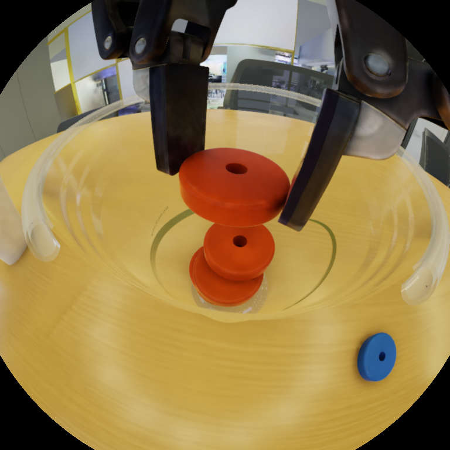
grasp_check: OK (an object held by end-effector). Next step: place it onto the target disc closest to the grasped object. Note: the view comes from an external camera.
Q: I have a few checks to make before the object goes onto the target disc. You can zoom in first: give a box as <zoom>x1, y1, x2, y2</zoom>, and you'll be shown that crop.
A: <zoom>130, 170, 310, 350</zoom>
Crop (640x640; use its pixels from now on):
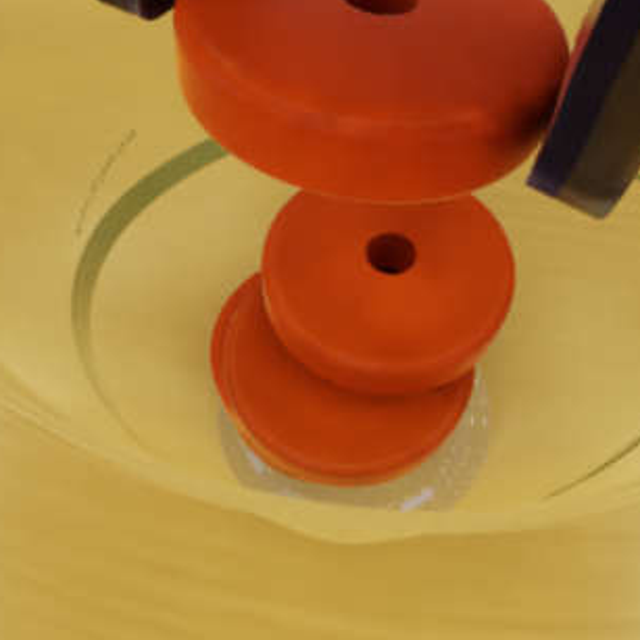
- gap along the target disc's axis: 35 mm
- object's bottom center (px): (366, 72)
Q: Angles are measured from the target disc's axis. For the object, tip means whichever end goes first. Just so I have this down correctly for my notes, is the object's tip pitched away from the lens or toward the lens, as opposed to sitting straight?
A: Toward
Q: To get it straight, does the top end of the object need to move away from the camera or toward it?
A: Toward
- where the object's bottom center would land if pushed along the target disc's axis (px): (352, 267)
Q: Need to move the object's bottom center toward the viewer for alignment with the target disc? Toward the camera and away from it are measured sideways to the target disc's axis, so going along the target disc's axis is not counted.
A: no
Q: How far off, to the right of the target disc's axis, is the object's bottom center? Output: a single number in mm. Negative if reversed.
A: -5
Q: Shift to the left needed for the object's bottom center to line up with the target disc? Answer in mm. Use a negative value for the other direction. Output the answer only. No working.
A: -5
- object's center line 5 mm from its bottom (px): (373, 31)
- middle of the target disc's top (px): (391, 252)
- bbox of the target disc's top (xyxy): [262, 160, 516, 369]
